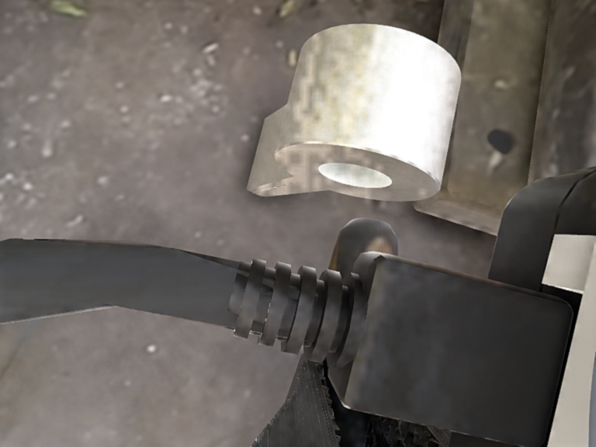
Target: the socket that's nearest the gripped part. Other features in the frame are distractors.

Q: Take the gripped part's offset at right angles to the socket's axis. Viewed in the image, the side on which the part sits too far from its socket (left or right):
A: Right
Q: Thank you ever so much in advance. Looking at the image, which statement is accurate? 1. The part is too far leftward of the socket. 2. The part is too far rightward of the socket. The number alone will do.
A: 2
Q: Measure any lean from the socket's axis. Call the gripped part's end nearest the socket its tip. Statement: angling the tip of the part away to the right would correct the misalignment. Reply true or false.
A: true
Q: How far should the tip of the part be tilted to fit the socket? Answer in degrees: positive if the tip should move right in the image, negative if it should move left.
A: +2°
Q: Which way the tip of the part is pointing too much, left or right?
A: It points too much to the left.
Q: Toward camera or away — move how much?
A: 4 mm toward the camera.
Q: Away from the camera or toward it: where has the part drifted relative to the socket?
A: Away from it
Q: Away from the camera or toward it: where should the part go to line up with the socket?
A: Toward it
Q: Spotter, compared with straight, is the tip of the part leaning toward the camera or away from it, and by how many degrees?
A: Away from the camera, 14°
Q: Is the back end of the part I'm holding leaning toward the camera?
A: Yes.
